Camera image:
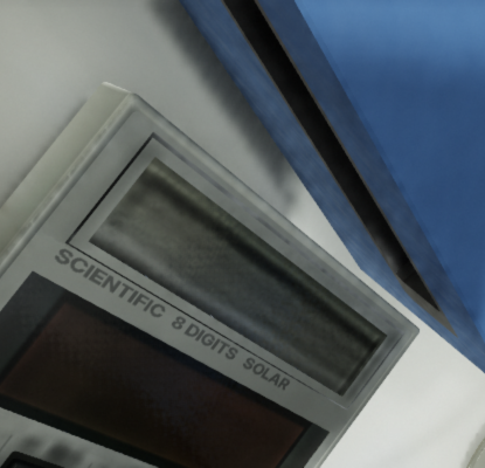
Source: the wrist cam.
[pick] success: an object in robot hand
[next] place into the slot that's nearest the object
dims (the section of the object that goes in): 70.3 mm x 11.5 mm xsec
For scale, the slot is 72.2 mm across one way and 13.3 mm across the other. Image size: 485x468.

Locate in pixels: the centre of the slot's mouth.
[337, 162]
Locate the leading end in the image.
[289, 223]
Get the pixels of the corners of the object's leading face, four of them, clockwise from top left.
[101, 71], [134, 91], [422, 330], [384, 303]
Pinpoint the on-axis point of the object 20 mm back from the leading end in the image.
[209, 328]
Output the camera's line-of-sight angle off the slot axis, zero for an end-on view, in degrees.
78 deg
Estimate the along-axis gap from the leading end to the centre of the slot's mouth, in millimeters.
12 mm
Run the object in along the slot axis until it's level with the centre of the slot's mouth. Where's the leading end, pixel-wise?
[348, 172]
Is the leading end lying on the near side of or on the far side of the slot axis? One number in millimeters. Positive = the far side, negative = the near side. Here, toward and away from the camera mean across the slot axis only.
-1
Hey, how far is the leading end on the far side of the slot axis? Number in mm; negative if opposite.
-1
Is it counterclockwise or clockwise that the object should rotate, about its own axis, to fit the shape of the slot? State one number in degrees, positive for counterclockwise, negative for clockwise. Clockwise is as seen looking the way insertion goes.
1
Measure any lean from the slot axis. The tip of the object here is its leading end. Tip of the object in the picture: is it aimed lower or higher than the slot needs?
higher
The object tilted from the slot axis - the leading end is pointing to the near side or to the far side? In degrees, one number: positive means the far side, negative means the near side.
-4
